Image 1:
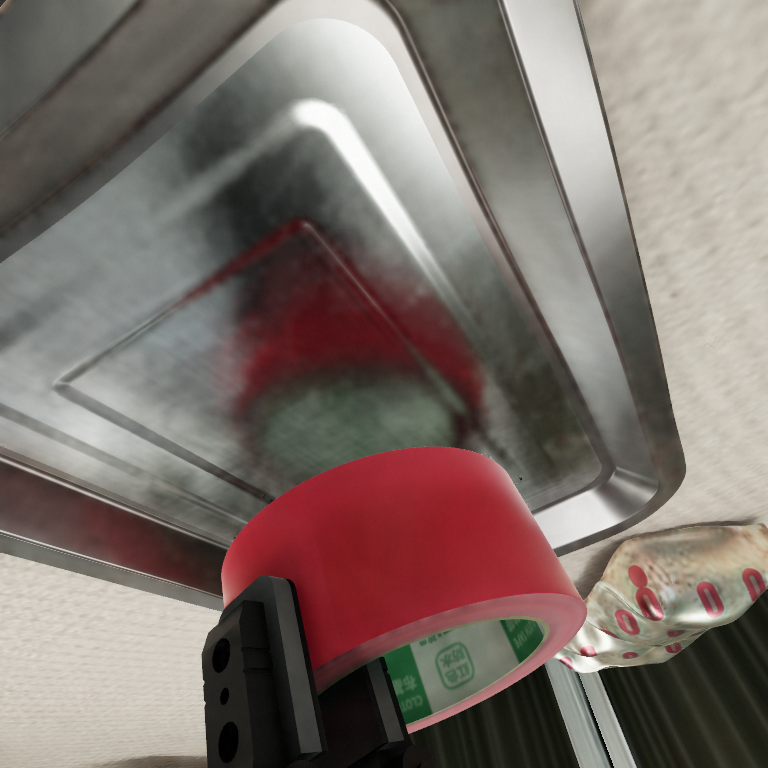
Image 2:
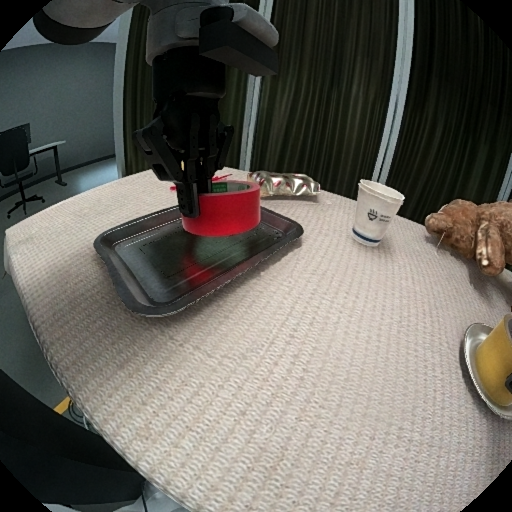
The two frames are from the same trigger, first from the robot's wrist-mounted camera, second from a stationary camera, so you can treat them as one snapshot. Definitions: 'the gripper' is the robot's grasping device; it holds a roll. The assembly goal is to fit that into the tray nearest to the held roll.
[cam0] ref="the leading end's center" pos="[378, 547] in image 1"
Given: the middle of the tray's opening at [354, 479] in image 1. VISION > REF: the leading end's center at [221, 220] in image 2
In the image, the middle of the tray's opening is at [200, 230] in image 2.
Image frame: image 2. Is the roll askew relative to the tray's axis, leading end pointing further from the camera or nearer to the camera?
Nearer

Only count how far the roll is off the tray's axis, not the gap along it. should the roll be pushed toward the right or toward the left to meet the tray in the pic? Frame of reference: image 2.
toward the left

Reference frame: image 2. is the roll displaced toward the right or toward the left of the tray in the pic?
toward the right

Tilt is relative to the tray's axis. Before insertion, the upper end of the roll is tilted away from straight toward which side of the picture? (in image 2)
Left

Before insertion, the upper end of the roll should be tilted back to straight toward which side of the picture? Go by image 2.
Right

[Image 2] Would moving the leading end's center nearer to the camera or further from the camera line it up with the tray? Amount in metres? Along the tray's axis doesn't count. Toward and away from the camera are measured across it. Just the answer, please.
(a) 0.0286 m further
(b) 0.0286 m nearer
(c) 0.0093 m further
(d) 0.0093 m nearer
d

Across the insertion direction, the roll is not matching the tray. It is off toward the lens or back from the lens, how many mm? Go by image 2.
Back from the lens, 9.3 mm.
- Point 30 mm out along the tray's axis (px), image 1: [370, 573]
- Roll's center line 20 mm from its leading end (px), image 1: [396, 604]
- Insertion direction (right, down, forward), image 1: [-0.19, -0.73, 0.66]
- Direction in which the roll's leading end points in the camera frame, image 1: [-0.30, -0.66, 0.69]
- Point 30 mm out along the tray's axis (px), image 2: [200, 209]
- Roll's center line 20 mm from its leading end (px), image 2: [220, 205]
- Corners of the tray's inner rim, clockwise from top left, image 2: [97, 237], [224, 194], [303, 228], [151, 315]
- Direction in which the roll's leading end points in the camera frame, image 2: [0.00, 0.87, 0.50]
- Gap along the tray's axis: 0.0107 m
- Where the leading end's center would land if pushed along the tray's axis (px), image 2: [221, 227]
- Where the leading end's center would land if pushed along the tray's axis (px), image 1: [372, 519]

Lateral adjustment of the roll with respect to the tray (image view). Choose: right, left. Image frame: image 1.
Left
